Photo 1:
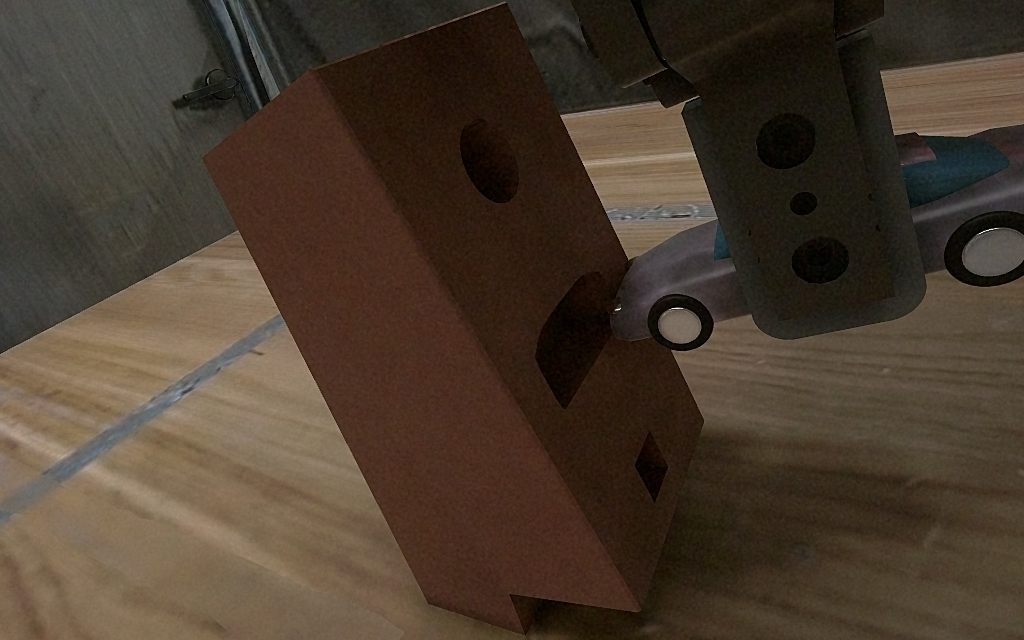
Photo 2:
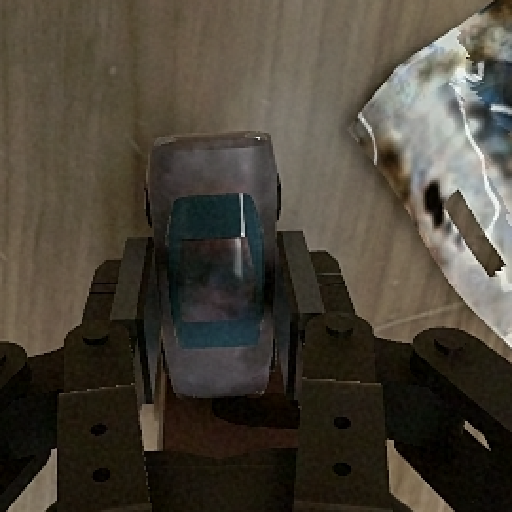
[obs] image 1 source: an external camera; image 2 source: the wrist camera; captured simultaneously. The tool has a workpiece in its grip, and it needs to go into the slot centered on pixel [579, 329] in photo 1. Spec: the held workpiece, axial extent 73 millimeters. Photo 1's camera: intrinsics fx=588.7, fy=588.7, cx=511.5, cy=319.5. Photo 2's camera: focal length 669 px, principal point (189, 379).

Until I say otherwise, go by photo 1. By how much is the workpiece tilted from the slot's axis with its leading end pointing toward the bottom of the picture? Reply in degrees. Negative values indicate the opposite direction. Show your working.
Leading end at (616, 300)
50 mm back along its center line: (908, 220)
If it were straight, that would be at (911, 232)
The difference has a component of 14.0 px toward the top of the picture
At about 6.54 px/mm, that's 14.0 / 6.54 = 2.1 mm
Its tail end leans asin(2.1 / 50) = 2° that way, so its leading end points toward the bottom of the picture
Answer: 2

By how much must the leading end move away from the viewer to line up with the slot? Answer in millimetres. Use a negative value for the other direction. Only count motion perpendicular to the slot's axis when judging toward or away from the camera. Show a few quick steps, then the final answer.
Photo 1: leading end at (616, 300), slot at (579, 329)
Photo 2: leading end at (220, 395), slot at (267, 409)
Let g be the gap along the axis, d the offset away from photo 1's camera, and s the offset downward in photo 1
s ≈ -3.8 mm
In photo 1 it looks 8.4 mm out along the axis: 0.84 g + 0.54 d + 0.01 s = 8.4
In photo 2 it looks -13.5 mm across the axis (right is positive): -0.98 d + 0.21 s = -13.5
Solving: g = 1.7 mm, d = 13.0 mm
Answer: -13.0

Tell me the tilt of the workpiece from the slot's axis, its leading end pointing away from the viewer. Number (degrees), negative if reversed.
-9
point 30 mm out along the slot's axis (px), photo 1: (742, 295)
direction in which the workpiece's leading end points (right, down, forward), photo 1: [-0.83, 0.24, 0.50]
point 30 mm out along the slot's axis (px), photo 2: (289, 322)
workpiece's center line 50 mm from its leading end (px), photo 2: (214, 231)
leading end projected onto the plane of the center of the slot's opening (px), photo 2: (219, 399)
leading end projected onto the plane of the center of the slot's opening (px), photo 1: (609, 302)
